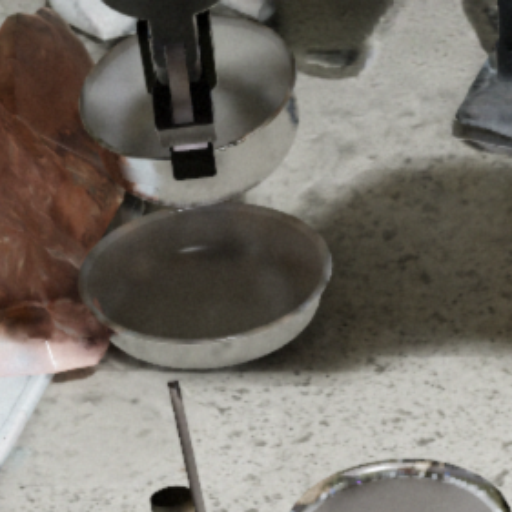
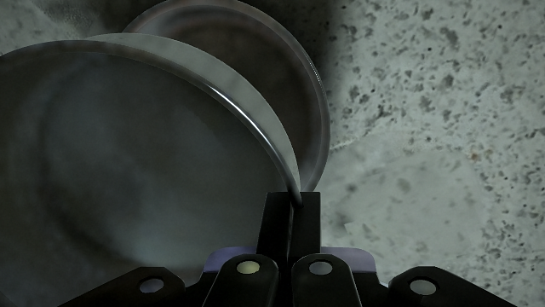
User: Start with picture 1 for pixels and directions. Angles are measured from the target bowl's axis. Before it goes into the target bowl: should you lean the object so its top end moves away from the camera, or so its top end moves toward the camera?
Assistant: away

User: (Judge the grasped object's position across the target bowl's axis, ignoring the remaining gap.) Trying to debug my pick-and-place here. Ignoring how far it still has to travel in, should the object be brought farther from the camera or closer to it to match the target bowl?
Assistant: Farther

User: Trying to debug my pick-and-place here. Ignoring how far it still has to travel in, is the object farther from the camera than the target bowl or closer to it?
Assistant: Closer

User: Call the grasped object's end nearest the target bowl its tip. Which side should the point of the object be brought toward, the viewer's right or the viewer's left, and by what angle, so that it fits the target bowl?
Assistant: The viewer's left, 7°

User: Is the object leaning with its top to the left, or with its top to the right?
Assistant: Top to the left

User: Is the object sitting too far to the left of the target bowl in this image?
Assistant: No
